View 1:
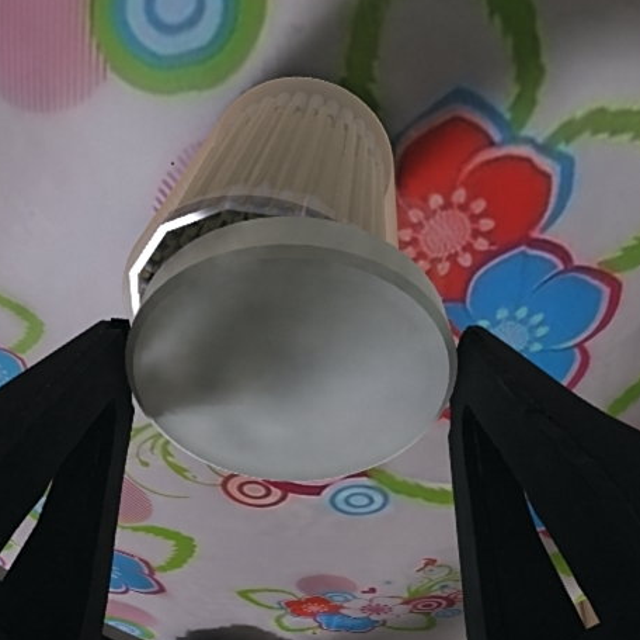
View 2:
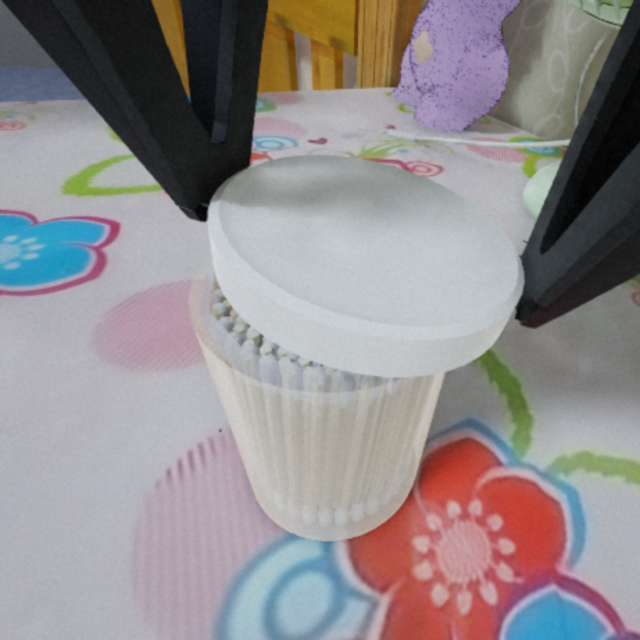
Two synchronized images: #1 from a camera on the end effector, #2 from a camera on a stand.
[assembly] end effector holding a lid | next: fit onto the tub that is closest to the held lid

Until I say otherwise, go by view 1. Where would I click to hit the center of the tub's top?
x=257, y=323

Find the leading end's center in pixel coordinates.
x=292, y=353

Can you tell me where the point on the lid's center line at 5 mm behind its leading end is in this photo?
x=292, y=373

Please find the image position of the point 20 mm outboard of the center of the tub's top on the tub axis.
x=235, y=400

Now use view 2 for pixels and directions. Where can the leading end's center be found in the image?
x=372, y=263

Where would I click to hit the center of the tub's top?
x=335, y=283

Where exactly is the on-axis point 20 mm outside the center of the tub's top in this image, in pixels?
x=335, y=189

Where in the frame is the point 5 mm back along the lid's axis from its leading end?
x=377, y=241

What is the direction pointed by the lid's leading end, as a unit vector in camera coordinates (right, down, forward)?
[-0.25, 0.69, 0.68]

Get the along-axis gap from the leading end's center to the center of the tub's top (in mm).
6.9 mm

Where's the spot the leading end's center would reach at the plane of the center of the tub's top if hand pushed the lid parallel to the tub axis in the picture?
x=370, y=292

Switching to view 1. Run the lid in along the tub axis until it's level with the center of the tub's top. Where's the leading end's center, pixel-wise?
x=297, y=328

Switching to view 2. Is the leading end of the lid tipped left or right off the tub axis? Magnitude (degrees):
Left, 7°

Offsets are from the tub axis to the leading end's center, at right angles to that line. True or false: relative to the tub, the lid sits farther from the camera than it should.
False

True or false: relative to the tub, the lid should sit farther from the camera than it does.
True

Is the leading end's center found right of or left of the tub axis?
Right

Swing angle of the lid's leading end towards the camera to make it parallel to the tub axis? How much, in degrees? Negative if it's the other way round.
1

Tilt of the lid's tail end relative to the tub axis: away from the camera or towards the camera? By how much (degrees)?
Towards, 1°

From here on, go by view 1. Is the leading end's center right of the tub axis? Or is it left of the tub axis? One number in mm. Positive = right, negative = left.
7.4
